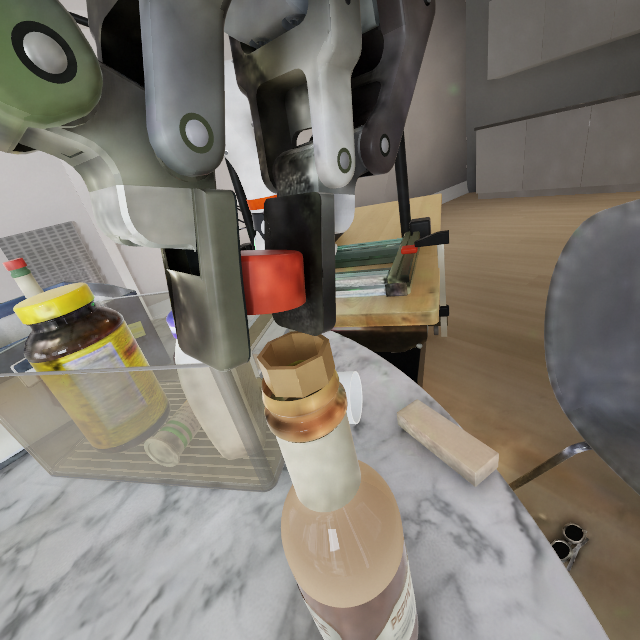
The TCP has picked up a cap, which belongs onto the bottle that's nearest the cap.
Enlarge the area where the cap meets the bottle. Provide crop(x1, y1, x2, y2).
crop(180, 230, 360, 410)
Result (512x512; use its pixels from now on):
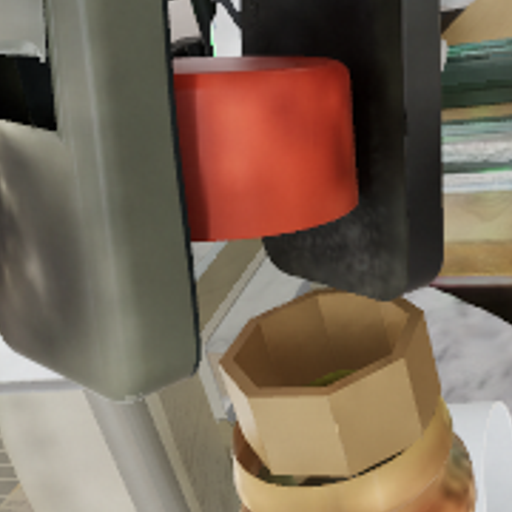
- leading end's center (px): (229, 207)
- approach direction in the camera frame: [0.21, 0.87, 0.44]

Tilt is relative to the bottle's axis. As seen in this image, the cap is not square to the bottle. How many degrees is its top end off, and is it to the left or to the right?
13 degrees, to the right

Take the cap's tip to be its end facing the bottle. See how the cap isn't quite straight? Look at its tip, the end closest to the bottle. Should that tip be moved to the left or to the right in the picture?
Right
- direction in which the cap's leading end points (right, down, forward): [0.02, 0.96, 0.27]
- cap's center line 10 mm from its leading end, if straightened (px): (196, 105)
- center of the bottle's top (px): (321, 336)
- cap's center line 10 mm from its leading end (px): (221, 98)
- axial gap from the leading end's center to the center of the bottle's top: 15.8 mm

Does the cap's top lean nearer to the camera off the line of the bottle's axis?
no

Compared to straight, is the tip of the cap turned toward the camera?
Yes
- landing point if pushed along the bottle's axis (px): (274, 349)

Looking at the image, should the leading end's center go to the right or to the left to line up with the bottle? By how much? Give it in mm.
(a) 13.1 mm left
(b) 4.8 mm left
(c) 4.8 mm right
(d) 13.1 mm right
c

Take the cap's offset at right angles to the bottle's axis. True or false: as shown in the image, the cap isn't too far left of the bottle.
False
